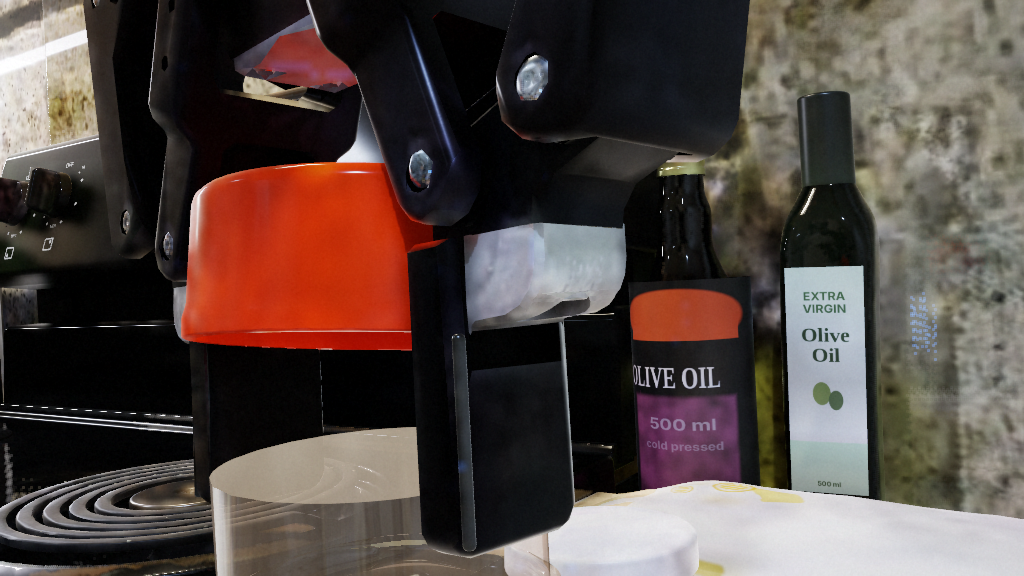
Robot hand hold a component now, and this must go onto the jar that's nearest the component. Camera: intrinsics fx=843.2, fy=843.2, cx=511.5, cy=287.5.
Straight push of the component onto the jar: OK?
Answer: Not yet. Tilt the component's upper end 3.7° to the left and 6.5° toward the viewer, pivoting on its bottom. Then push it straight on.

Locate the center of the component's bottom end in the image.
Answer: [377, 343]

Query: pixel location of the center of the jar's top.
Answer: [380, 456]

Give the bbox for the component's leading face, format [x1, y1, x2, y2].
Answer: [180, 332, 559, 350]

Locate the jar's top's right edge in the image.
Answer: [541, 442]

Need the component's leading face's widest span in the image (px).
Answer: 379 px

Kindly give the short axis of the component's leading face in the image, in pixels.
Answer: 19 px

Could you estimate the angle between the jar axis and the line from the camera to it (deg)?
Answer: 78.8°

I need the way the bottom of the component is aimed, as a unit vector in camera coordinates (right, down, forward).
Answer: [0.00, 0.99, -0.11]

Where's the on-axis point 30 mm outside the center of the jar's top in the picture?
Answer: [370, 264]

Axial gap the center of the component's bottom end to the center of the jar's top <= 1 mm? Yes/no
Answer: No

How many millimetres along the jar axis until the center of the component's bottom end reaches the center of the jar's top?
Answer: 18 mm

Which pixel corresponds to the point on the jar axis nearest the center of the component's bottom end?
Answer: [374, 343]

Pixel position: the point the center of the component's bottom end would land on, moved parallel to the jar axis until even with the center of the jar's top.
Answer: [383, 456]
